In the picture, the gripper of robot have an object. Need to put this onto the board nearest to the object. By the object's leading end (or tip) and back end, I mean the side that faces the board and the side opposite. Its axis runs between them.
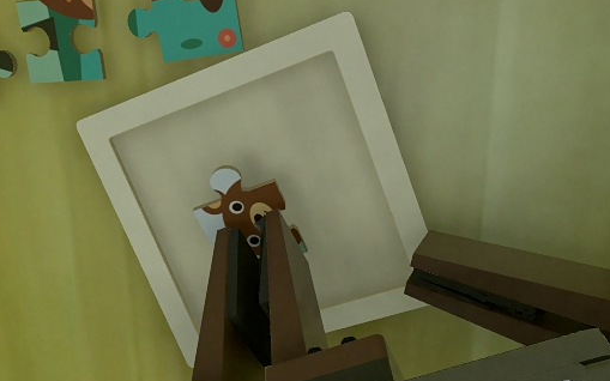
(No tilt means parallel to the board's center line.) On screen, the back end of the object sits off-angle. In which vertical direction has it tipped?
Down
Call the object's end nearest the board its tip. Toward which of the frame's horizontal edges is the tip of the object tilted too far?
Toward the top edge
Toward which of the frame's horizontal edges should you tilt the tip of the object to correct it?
Toward the bottom edge
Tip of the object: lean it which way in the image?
Right
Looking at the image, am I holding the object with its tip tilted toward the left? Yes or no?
Yes
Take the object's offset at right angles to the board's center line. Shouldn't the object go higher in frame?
Yes
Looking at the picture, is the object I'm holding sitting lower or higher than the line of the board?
lower
